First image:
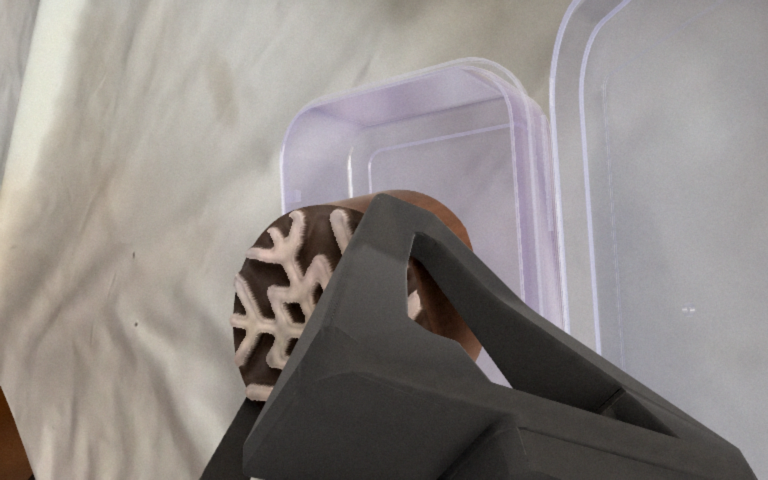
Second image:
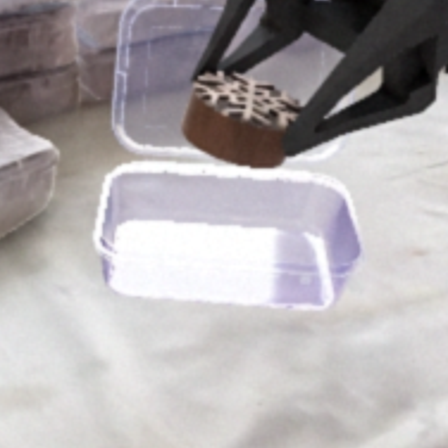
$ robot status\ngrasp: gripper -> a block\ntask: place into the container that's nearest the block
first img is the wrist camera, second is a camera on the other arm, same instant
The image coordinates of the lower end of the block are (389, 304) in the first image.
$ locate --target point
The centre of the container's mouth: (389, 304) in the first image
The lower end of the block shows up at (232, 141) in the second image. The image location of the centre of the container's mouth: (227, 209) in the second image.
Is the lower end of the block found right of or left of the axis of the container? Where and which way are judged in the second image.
left

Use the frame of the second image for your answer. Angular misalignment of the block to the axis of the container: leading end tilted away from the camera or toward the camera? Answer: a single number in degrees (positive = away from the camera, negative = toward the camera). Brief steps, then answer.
If it were straight, the block would be seen about 64° from end-on
It's seen about 67° from end-on
Its rear end leans 67 - 64 = 3° away from the camera, so its leading end points toward the camera
Answer: -3

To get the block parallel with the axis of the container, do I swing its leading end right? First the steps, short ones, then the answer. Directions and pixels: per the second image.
Leading end at (232, 141)
20 mm back along its center line: (244, 103)
If it were straight, that would be at (238, 103)
The difference has a component of 5.8 px right
At about 2.02 px/mm, that's 5.8 / 2.02 = 2.9 mm
Its rear end leans asin(2.9 / 20) = 8° that way, so its leading end points left
Answer: yes

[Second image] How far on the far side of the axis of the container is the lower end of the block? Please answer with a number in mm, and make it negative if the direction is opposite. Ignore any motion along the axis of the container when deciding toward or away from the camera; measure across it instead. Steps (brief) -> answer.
The second image: leading end at (232, 141), container at (227, 209)
The first image: leading end at (389, 304), container at (389, 304)
Let g be the gap along the axis, d the offset away from the second image's camera, and s the offset to the right in the second image
s ≈ -4.3 mm
In the second image it looks 34.1 mm out along the axis: 0.85 g + 0.52 d = 34.1
In the first image it looks 0.1 mm out along the axis: 0.61 g - 0.78 d + 0.16 s = 0.1
Solving: g = 27.6 mm, d = 20.5 mm
Answer: 20.5

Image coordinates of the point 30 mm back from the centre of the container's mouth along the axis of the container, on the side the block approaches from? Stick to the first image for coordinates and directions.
(321, 312)

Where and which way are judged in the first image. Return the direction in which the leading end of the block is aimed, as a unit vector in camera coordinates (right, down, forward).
[0.57, -0.15, 0.81]

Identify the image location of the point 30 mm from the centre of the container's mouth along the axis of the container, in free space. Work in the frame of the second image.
(237, 157)

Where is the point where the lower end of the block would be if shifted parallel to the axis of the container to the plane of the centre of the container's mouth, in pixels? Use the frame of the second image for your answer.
(223, 188)

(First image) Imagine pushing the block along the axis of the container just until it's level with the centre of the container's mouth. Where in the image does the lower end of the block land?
(448, 296)

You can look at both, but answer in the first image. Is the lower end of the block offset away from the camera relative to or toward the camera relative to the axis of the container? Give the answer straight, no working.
toward

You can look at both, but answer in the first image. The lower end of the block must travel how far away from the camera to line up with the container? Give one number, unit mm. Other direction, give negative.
21.1

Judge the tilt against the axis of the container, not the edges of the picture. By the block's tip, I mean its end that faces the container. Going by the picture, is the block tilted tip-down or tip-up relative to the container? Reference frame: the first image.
tip-up
